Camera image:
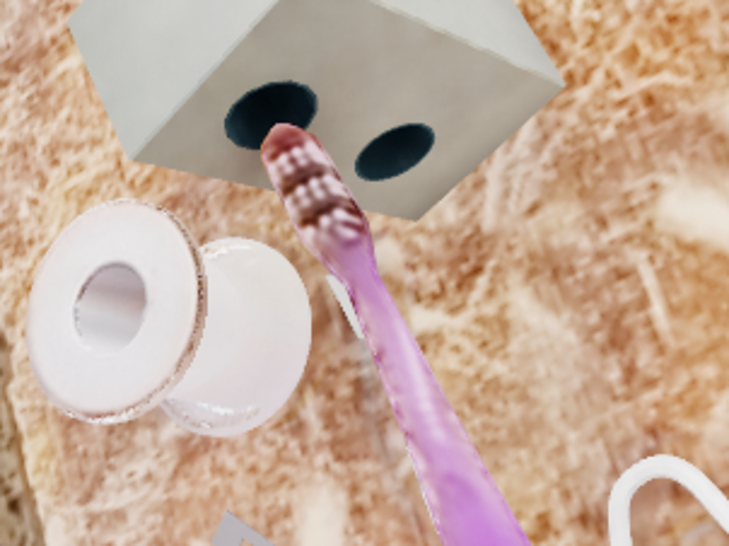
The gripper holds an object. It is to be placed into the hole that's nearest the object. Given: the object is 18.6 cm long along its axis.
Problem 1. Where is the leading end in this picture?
(283, 134)
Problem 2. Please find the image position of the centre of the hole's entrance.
(271, 117)
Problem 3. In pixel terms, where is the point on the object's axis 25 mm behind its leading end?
(330, 229)
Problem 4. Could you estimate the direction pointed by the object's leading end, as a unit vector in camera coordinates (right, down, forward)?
[-0.44, -0.77, 0.47]
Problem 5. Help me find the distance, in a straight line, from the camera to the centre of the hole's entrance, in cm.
24.4 cm
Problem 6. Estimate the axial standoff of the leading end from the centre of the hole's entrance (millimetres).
3.1
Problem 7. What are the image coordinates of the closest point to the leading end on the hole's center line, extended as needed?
(277, 129)
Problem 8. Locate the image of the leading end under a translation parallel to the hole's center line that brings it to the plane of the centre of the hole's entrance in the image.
(277, 123)
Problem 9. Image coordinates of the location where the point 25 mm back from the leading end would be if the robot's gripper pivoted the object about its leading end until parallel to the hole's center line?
(335, 235)
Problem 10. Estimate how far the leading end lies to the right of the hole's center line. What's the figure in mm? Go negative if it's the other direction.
+0.6
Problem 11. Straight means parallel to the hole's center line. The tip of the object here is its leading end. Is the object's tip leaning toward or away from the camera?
It's leaning away from the camera.
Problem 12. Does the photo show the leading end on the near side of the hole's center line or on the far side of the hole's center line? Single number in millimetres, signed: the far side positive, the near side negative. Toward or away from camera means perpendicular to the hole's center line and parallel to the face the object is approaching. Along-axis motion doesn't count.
+2.7
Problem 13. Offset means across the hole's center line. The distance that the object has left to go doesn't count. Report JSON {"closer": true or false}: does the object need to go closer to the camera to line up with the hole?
{"closer": true}
